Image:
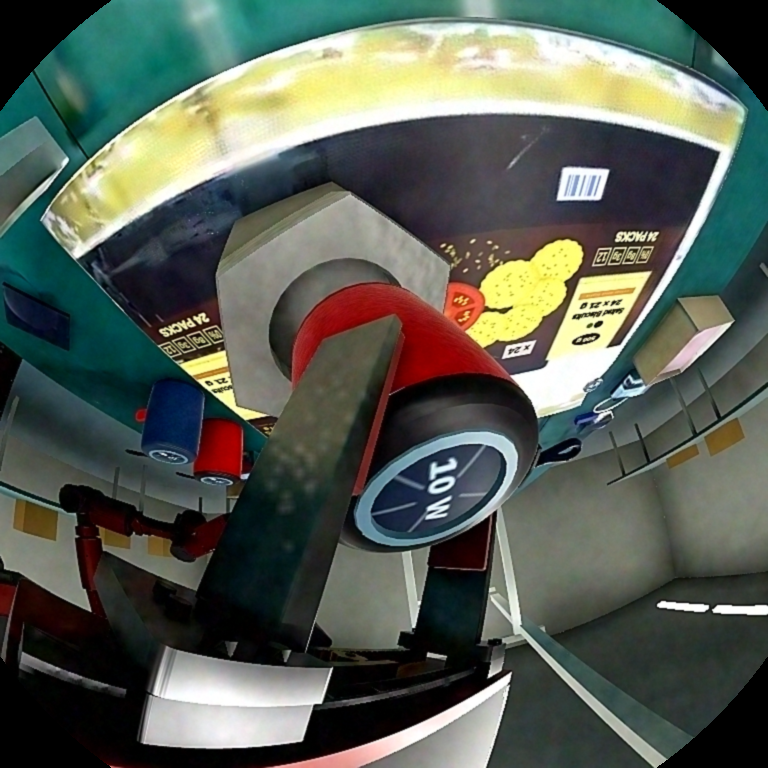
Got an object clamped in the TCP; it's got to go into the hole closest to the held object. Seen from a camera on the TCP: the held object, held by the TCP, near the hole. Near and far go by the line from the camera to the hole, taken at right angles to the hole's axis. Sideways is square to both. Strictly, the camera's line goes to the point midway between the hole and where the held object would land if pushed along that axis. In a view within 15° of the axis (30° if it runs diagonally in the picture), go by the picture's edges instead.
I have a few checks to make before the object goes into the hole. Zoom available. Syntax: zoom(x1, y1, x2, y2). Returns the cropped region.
zoom(160, 150, 590, 580)
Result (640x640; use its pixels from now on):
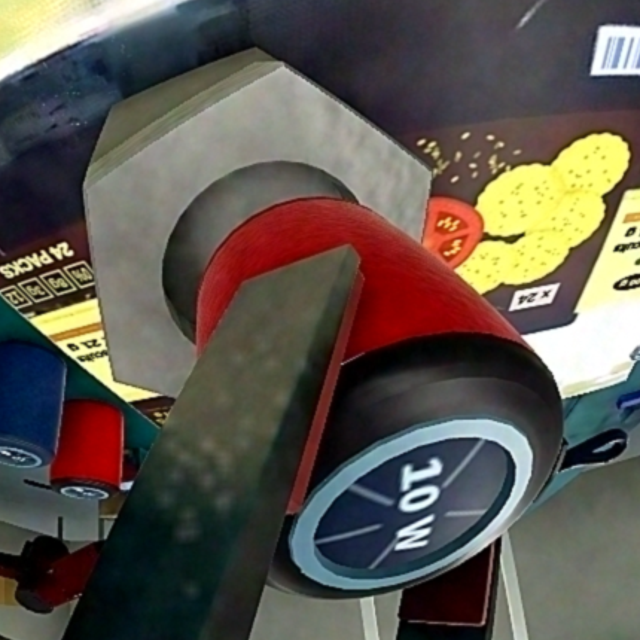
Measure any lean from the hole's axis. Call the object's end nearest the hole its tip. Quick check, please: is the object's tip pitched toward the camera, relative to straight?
No
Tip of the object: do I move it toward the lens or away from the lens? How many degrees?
Toward the lens, 5°
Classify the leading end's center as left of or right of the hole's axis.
Right
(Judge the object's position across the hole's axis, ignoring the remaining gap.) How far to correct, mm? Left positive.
2.3 mm
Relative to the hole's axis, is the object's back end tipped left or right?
Left
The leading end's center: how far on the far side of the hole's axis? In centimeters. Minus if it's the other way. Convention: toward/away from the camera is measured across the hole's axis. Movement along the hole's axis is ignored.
0.82
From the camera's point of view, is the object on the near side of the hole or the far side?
The far side.
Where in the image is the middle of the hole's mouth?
(274, 270)
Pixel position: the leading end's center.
(309, 304)
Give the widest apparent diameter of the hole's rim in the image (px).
220
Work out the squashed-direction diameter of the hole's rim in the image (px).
191
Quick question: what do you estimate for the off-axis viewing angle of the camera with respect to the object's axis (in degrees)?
31
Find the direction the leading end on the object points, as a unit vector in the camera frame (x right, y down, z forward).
[-0.27, -0.53, 0.80]
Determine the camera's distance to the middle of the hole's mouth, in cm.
17.1 cm
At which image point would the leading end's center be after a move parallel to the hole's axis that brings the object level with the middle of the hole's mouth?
(291, 281)
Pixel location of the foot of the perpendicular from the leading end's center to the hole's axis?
(291, 292)
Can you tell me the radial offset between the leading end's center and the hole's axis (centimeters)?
0.85
